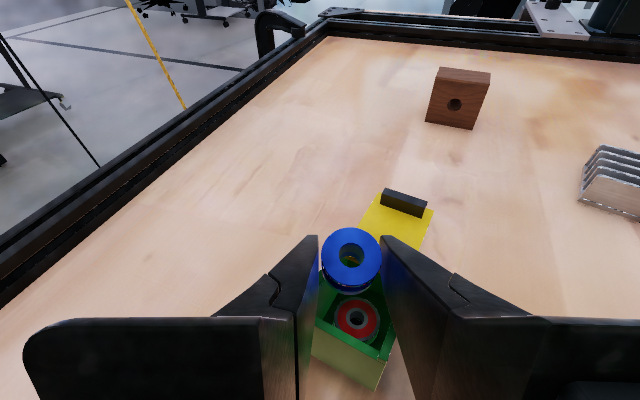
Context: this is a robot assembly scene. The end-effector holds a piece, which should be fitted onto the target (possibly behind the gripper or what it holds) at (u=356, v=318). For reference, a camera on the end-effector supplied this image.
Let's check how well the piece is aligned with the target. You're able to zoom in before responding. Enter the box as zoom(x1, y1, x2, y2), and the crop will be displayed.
zoom(210, 200, 400, 390)
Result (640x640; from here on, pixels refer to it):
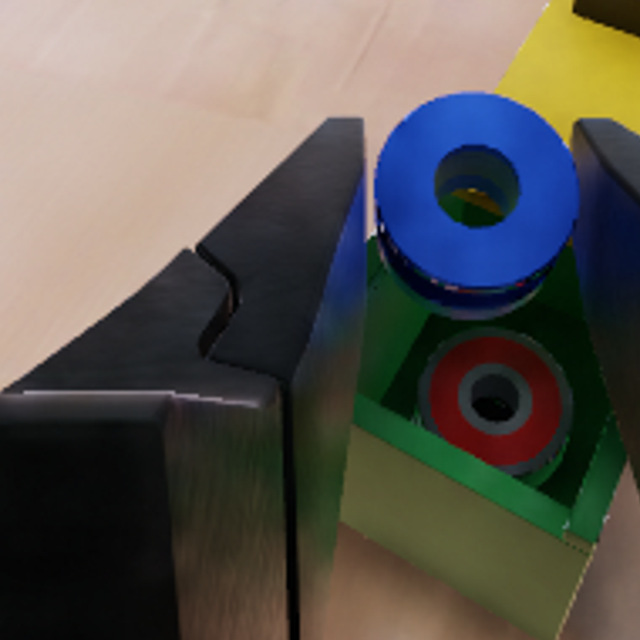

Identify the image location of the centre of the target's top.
x=494, y=397

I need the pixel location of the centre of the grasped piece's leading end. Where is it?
x=467, y=226

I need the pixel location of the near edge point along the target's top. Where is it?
x=486, y=478

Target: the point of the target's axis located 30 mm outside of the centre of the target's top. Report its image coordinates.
x=515, y=265

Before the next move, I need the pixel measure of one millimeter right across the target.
8.4

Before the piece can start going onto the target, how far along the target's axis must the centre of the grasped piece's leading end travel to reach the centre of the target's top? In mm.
26 mm

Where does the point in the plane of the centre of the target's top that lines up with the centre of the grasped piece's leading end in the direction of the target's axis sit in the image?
x=456, y=340

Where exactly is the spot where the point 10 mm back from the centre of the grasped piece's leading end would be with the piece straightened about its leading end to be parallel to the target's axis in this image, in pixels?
x=471, y=171

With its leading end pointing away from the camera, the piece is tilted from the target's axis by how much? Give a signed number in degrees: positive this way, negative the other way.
17

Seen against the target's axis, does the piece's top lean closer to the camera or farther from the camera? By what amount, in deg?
Closer, 17°

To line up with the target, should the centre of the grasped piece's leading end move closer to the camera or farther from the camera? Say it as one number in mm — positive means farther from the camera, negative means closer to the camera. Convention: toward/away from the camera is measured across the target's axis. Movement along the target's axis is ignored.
-7

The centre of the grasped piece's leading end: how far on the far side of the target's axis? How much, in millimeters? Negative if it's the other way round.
7
